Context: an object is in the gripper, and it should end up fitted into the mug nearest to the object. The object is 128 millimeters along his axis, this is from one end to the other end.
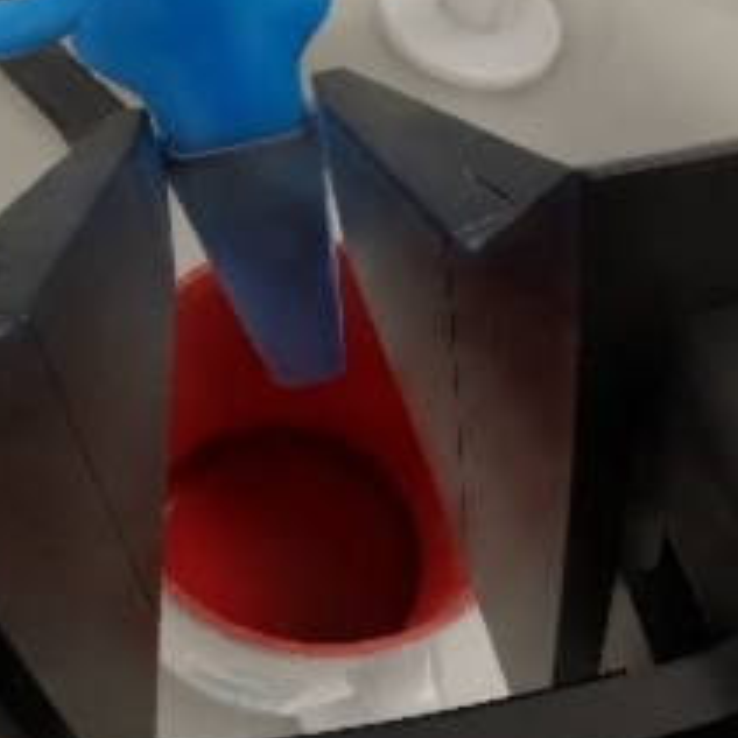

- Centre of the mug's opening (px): (326, 429)
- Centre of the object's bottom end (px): (310, 371)
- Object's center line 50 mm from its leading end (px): (266, 226)
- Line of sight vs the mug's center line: 24.2°
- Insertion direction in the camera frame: [-0.05, 0.54, 0.84]
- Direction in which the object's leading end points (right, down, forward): [0.19, 0.50, 0.85]
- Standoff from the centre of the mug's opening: 0.6 mm
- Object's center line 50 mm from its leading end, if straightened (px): (353, 210)
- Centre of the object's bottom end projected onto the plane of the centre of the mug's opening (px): (309, 373)
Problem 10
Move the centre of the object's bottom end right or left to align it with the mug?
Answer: Right
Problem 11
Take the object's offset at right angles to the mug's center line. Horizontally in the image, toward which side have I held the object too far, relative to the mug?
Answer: The left.
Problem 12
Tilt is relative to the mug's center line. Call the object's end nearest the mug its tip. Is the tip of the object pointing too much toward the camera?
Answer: No
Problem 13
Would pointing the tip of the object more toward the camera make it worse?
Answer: No
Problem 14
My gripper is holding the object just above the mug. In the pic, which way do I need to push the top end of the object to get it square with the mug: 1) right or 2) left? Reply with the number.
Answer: 1
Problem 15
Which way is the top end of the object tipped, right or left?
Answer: It's tipped left.
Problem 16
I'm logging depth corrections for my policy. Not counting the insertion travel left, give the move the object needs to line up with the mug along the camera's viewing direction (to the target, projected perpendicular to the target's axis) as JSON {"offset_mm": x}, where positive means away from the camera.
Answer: {"offset_mm": -9.7}
